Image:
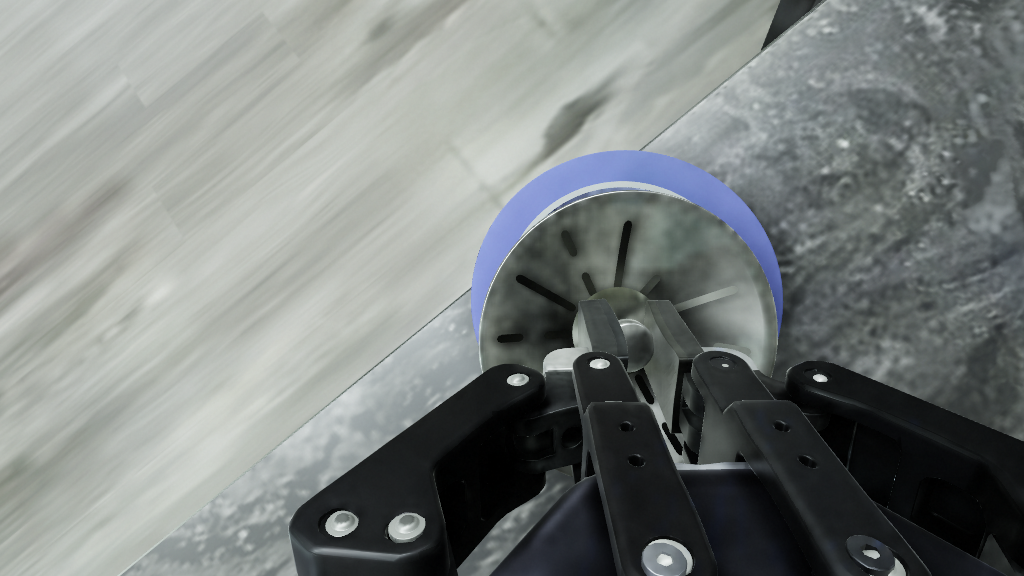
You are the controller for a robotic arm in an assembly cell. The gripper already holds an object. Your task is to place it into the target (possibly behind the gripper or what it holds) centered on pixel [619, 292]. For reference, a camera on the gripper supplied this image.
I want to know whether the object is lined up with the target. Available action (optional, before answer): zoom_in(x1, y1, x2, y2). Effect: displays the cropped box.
zoom_in(400, 30, 880, 510)
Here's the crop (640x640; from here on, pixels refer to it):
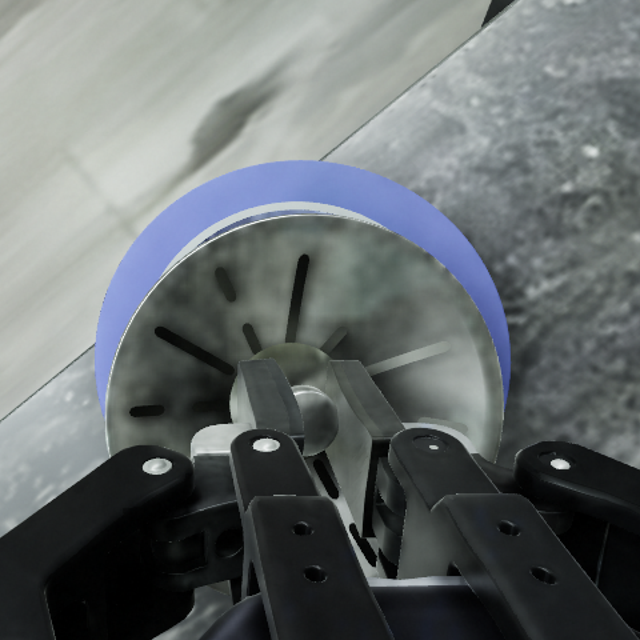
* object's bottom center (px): [288, 400]
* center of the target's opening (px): [292, 350]
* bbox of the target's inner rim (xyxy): [147, 211, 447, 502]
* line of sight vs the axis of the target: 10°
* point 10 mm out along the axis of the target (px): [291, 343]
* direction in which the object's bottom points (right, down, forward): [-0.03, -0.12, 0.99]
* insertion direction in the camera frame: [0.18, 0.19, 0.97]

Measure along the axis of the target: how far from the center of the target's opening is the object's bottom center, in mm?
Unclear when looking along the axis: about 1 to 22 mm. A side view would help.
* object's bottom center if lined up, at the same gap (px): [291, 337]
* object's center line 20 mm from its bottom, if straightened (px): [288, 389]

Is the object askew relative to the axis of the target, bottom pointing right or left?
left

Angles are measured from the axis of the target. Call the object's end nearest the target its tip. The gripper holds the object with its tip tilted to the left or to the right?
The tip is tilted to the left.

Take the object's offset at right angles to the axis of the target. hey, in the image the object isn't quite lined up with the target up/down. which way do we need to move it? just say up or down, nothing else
up

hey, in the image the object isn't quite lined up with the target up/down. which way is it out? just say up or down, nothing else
down

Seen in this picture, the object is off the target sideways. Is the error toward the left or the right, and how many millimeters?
Toward the left, 1.2 mm

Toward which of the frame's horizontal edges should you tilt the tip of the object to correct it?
Toward the bottom edge

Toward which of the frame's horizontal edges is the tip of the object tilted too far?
Toward the top edge
